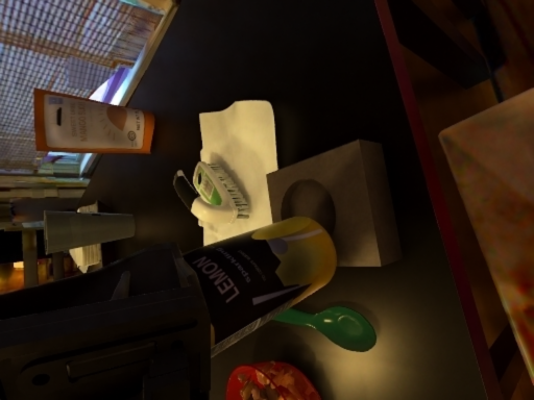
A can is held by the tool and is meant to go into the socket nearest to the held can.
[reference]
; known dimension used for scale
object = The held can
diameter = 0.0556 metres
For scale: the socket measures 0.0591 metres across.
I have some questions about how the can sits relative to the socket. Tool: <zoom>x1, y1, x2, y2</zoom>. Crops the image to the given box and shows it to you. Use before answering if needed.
<zoom>150, 110, 440, 400</zoom>
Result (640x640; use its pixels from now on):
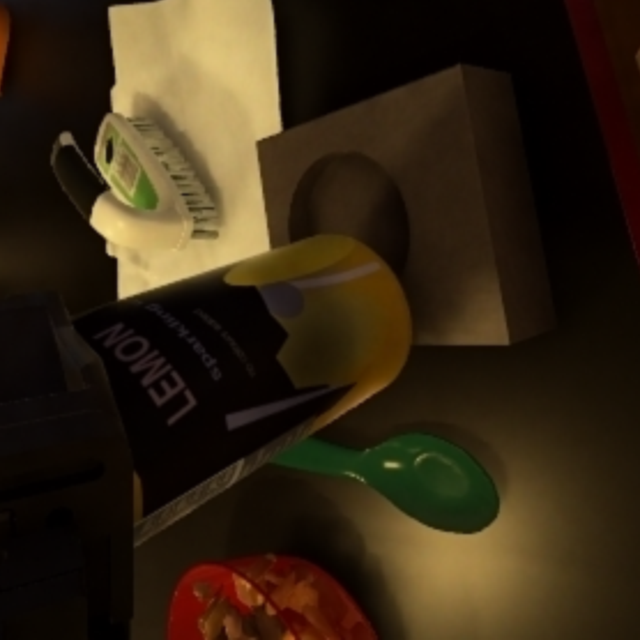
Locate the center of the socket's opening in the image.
(343, 230)
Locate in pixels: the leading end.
(356, 305)
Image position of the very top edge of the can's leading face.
(339, 241)
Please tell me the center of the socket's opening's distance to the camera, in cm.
23.5 cm
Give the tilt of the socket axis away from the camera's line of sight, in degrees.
42°
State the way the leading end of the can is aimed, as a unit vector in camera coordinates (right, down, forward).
[0.72, -0.18, 0.67]
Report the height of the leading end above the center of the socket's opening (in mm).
4.5 mm
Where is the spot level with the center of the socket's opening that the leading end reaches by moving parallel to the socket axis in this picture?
(364, 303)
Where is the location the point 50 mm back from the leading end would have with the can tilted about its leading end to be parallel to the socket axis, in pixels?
(246, 328)
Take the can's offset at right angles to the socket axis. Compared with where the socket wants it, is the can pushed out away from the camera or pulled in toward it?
Pulled in
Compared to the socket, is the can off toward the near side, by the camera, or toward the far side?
Toward the near side, 4.5 mm.
